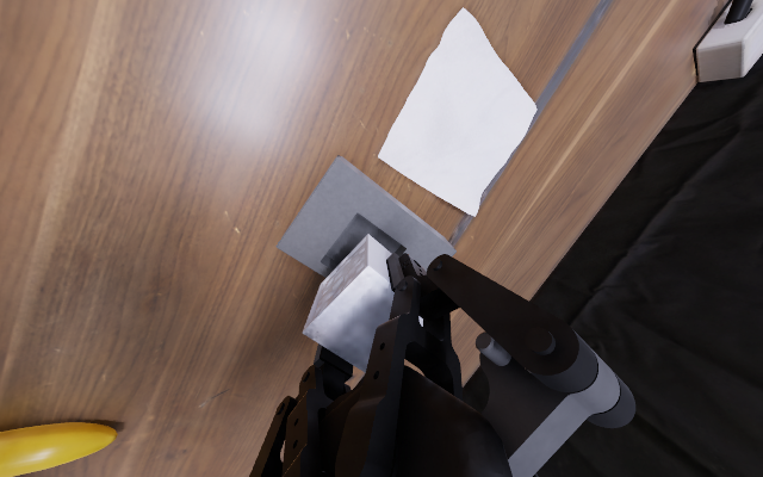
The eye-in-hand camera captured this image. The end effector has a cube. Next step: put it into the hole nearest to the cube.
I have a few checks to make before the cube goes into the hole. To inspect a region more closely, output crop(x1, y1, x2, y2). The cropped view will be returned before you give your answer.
crop(280, 160, 480, 360)
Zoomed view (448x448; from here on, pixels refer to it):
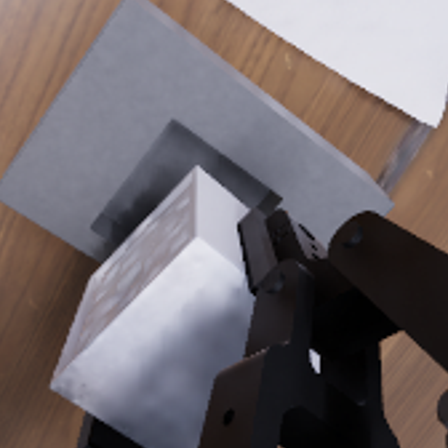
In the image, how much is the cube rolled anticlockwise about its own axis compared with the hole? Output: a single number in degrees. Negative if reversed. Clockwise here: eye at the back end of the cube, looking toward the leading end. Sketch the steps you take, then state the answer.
Across its leading end, its midline runs from (141, 223) to (254, 312)
Matched to the hole, that would run from (136, 228) to (259, 307)
So it's rolled about 5° clockwise
Final answer: -5
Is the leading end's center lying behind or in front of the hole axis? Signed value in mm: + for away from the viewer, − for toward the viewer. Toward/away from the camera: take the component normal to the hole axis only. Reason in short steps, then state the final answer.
Leading end at (200, 269), hole at (186, 213)
Gap along the axis ≈ 30.9 mm
Pushed straight in, it lands at (200, 228)
Its miss has a component of 14.5 px away from the viewer
Scale that way ≈ 2.32 px/mm
Offset = 14.5 / 2.32 = 6.2 mm
Final answer: 6.2
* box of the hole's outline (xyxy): [88, 117, 283, 297]
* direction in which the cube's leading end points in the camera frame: [-0.06, -0.33, 0.94]
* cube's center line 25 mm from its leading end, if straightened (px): (200, 314)
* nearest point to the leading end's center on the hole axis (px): (183, 252)
